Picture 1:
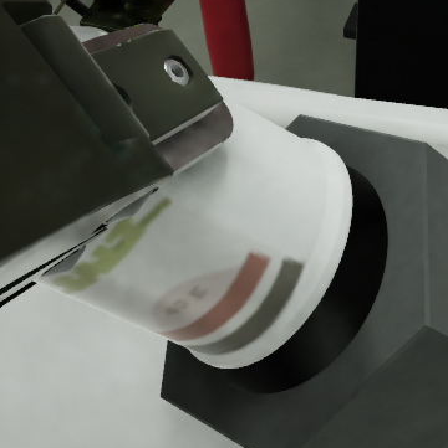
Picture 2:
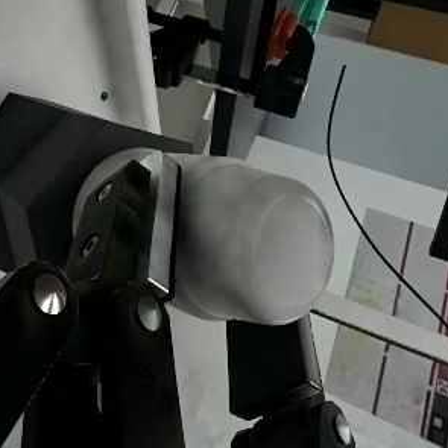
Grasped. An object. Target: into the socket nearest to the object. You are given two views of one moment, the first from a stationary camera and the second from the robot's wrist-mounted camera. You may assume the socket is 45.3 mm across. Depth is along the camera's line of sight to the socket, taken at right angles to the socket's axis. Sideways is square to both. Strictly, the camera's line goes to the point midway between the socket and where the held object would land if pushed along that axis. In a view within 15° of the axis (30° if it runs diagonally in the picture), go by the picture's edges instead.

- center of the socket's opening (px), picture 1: (288, 271)
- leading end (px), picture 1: (269, 252)
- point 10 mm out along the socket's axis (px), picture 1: (251, 253)
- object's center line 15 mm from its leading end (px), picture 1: (203, 219)
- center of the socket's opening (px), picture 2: (128, 223)
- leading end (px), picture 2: (137, 217)
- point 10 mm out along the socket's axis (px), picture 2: (144, 232)
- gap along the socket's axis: 3.9 mm
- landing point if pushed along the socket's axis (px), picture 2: (131, 214)
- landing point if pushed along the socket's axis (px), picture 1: (283, 259)
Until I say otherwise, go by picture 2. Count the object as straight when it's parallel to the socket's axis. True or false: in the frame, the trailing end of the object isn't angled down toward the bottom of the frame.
True
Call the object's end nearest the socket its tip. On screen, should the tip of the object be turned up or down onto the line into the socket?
up
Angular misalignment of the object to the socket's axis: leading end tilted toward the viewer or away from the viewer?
away
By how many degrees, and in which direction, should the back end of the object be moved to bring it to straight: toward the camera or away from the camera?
7°, away from the camera
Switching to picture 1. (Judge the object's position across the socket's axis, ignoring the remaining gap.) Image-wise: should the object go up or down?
Down
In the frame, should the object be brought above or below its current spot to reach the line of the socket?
Below
